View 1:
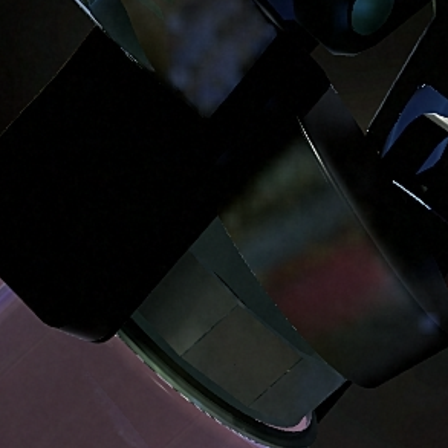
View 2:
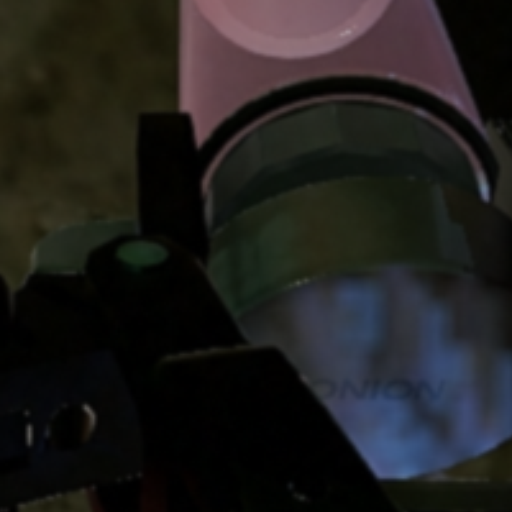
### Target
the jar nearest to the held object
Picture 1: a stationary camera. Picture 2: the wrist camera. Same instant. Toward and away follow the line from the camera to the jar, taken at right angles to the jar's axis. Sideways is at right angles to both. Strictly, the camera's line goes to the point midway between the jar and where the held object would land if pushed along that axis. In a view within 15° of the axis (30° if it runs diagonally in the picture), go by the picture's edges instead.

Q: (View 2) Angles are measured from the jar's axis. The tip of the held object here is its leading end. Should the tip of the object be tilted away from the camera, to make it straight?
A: Yes

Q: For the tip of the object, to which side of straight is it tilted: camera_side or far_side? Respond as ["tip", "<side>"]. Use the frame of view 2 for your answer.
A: ["tip", "camera_side"]

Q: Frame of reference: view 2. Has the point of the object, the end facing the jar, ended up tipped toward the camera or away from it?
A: Toward the camera
